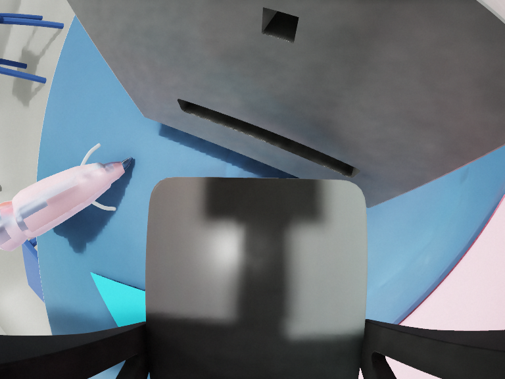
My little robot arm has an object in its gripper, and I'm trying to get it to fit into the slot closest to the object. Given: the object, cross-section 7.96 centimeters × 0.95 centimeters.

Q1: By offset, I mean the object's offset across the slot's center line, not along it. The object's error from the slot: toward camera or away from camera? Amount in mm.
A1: Toward camera, 4 mm.
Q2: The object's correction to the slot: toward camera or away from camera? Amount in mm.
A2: Away from camera, 4 mm.
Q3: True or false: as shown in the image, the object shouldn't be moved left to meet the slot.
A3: False
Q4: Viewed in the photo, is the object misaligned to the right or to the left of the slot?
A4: Right
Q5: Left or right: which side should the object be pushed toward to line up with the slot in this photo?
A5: left
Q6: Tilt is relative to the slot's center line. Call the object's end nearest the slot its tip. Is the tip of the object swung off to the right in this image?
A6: No.
